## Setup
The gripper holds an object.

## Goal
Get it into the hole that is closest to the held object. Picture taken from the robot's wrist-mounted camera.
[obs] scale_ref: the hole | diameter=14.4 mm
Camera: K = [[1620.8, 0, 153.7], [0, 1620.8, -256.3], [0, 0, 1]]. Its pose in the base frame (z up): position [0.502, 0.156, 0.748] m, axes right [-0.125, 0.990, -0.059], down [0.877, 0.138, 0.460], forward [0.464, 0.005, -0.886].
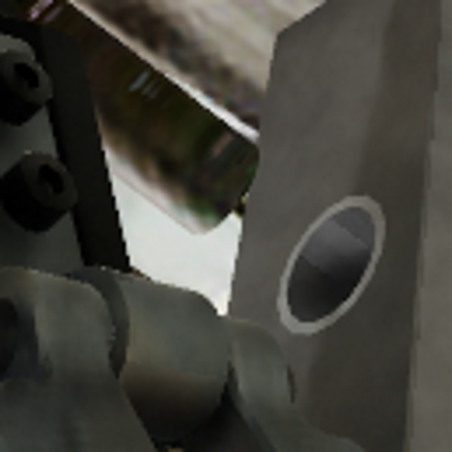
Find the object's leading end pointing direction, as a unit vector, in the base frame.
[0.55, 0.84, 0.06]
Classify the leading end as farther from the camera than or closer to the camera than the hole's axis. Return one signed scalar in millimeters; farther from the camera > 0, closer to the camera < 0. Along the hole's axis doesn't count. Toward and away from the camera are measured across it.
-3.1
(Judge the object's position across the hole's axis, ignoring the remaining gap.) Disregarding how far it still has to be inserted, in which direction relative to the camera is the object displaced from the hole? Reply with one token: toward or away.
toward
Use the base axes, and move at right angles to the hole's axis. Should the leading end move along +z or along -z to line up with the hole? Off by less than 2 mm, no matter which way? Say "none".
-z
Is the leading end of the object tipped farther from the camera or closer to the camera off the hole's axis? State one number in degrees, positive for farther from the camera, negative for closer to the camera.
-3
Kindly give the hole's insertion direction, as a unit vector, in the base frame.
[0.56, 0.83, 0.00]
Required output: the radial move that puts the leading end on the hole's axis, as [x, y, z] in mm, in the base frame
[1.4, -0.9, -2.6]
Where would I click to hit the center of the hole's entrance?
(330, 263)
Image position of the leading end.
(223, 188)
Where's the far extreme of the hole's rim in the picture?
(303, 244)
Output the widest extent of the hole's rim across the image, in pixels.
130
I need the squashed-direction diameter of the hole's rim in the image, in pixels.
67
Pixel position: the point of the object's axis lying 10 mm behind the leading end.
(154, 136)
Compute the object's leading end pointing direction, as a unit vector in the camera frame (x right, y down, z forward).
[0.76, 0.62, 0.20]
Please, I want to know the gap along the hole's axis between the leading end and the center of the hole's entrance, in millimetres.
18.0
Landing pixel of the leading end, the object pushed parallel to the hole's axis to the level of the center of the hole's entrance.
(341, 273)
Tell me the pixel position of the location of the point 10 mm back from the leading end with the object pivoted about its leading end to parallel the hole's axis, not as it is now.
(154, 139)
